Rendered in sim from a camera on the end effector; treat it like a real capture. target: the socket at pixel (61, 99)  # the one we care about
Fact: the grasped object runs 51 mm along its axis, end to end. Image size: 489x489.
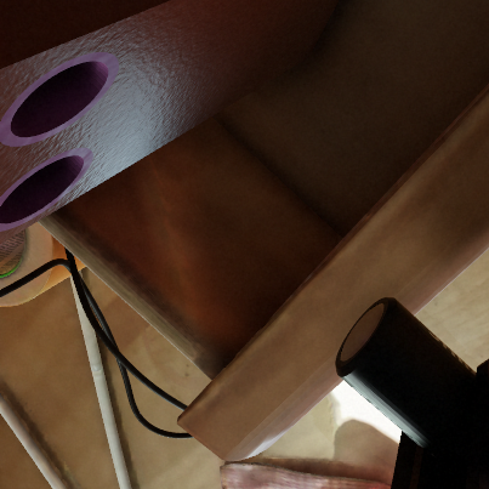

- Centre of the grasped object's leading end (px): (360, 330)
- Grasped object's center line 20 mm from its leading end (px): (453, 407)
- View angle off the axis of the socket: 64 degrees
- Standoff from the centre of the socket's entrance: 55 mm
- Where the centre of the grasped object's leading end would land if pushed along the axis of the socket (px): (99, 95)
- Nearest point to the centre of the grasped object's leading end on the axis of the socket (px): (343, 352)
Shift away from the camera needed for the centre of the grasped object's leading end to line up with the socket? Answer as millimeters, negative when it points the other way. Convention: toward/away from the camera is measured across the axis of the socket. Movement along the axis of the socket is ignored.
-7
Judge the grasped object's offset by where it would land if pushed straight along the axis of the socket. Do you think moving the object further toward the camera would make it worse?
No
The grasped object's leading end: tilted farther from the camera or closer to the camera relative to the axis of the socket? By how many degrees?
Closer, 15 degrees
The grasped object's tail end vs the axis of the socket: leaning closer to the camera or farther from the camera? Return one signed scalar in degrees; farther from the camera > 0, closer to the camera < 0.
+15
